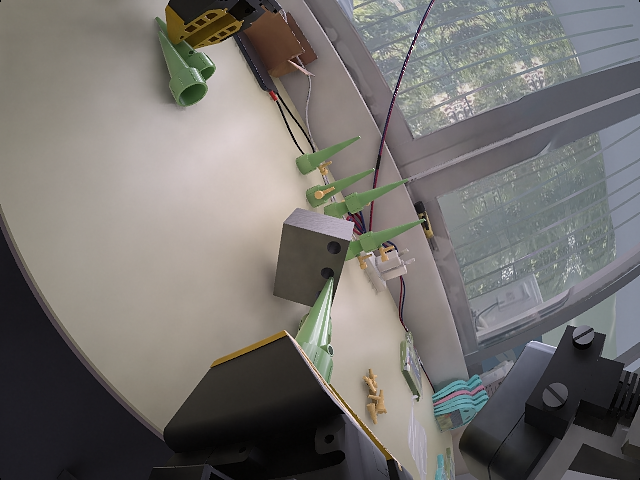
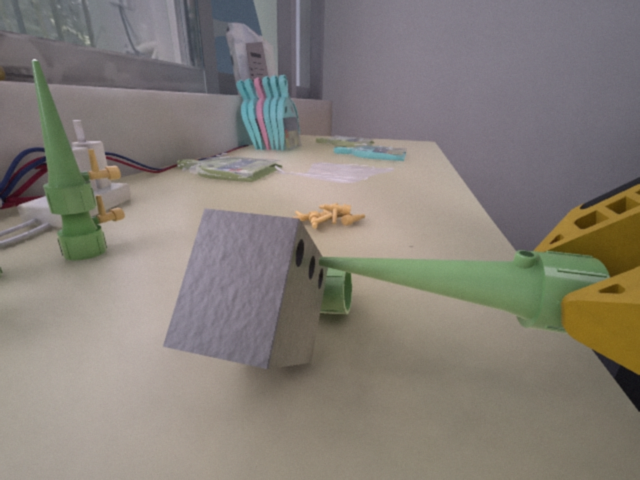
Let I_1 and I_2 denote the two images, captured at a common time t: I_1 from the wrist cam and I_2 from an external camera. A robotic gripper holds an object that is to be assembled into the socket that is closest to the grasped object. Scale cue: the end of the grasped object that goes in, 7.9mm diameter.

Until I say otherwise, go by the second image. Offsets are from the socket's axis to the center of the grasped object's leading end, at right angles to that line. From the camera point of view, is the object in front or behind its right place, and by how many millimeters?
Behind, 3.2 mm

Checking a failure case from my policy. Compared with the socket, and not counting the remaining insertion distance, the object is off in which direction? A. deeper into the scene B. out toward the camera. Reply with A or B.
A

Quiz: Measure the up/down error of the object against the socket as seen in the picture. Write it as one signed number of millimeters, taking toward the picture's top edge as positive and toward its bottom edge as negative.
+3.3 mm
